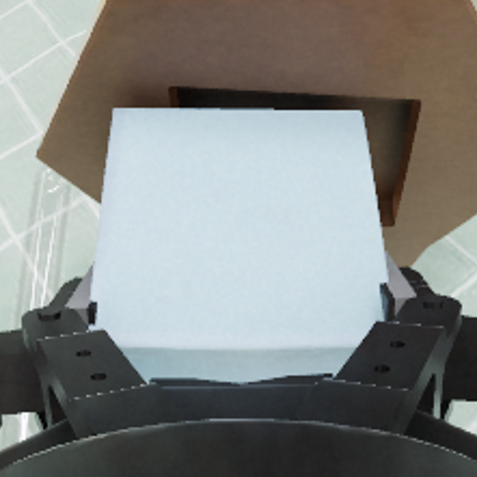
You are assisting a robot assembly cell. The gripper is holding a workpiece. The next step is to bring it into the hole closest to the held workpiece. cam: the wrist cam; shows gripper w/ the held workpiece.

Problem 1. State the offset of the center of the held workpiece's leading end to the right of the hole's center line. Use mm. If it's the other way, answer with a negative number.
-15.8
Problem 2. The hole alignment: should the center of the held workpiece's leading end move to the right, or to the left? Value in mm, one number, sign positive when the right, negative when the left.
15.8
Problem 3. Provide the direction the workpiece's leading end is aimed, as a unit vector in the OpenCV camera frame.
[0.01, -0.71, 0.71]
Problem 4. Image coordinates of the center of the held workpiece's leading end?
(237, 181)
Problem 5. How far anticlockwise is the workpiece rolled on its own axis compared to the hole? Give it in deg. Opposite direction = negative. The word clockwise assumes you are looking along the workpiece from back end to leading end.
-1
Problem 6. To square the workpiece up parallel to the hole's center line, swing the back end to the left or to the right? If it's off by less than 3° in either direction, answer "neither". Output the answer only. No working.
left
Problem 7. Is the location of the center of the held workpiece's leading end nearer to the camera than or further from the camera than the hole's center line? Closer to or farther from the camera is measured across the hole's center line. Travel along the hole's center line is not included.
further
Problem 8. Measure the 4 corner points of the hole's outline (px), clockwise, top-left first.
(154, 87), (424, 89), (393, 227), (187, 223)
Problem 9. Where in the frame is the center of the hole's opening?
(290, 166)
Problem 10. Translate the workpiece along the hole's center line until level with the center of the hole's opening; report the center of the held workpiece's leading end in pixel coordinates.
(238, 170)
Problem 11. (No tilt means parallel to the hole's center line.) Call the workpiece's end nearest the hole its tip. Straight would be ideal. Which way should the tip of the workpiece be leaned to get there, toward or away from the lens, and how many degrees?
Toward the lens, 3°
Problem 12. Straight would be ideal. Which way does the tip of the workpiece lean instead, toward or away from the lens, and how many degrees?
Away from the lens, 3°
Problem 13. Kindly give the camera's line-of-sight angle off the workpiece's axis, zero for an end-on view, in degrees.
54°
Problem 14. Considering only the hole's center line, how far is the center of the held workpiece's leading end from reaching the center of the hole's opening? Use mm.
4.1 mm
